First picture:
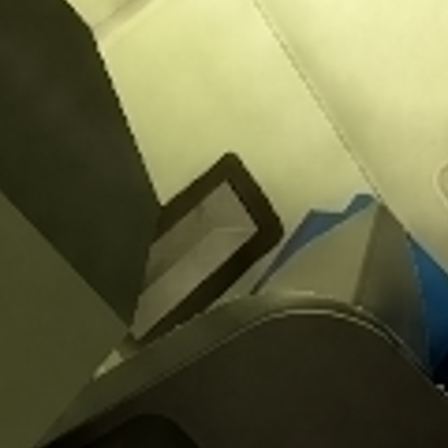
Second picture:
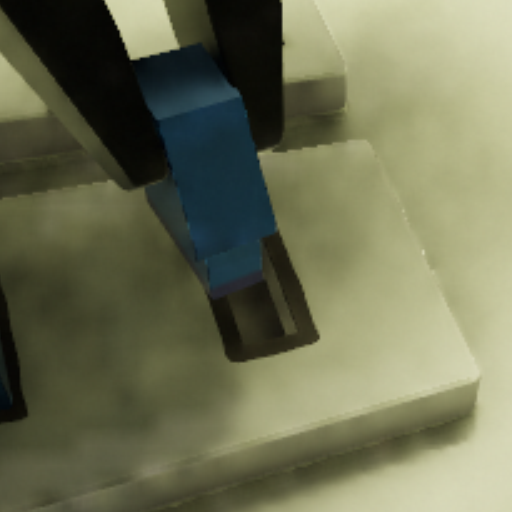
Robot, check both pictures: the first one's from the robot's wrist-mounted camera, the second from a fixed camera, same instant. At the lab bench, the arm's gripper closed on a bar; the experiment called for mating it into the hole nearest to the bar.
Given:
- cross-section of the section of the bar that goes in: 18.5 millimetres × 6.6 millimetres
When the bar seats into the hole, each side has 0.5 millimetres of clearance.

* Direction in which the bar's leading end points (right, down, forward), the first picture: [-0.50, 0.12, 0.86]
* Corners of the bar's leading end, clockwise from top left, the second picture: (146, 200), (197, 184), (263, 280), (212, 300)
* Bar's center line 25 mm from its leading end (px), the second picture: (180, 86)
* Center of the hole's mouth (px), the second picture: (252, 285)
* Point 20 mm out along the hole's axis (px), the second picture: (242, 184)
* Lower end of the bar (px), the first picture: (280, 298)
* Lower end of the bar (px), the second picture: (204, 240)

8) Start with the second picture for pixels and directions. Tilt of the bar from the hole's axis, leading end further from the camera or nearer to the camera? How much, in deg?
0°
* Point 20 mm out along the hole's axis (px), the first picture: (277, 268)
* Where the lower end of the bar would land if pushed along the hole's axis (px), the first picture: (220, 290)
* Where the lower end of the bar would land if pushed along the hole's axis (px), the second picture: (213, 302)
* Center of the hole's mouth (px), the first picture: (184, 258)

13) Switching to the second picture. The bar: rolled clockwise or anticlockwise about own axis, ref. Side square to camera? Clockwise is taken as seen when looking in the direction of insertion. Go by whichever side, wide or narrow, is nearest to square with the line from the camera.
Anticlockwise

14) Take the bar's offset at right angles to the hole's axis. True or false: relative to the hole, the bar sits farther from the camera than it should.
False

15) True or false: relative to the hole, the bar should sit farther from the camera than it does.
True

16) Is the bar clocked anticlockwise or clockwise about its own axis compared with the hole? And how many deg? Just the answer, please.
Anticlockwise, 12°

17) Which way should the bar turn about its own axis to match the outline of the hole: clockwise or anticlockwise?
Clockwise

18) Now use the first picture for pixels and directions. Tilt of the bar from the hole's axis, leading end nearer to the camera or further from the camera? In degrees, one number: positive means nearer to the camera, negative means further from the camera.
0

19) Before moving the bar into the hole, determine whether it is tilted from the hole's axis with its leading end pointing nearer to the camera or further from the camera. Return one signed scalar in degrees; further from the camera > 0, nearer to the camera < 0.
0

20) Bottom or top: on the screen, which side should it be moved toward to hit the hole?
top

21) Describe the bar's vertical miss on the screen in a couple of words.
Too far down
